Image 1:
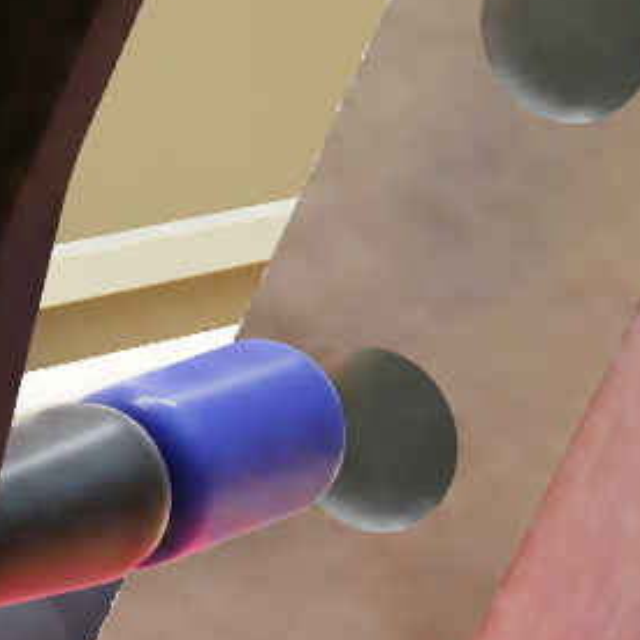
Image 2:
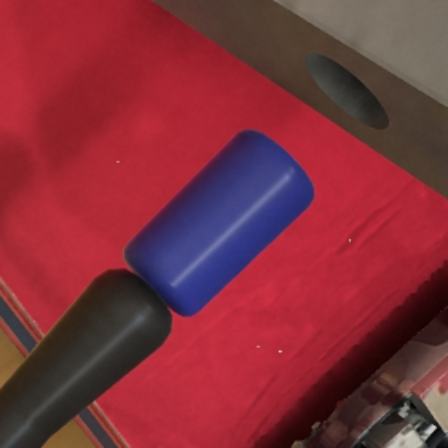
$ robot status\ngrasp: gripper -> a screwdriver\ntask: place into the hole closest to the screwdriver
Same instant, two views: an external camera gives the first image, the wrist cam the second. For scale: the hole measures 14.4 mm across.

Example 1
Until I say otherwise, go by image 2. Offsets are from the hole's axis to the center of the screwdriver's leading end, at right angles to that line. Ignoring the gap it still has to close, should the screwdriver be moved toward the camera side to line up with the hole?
No

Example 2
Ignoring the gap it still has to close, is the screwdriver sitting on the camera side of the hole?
Yes
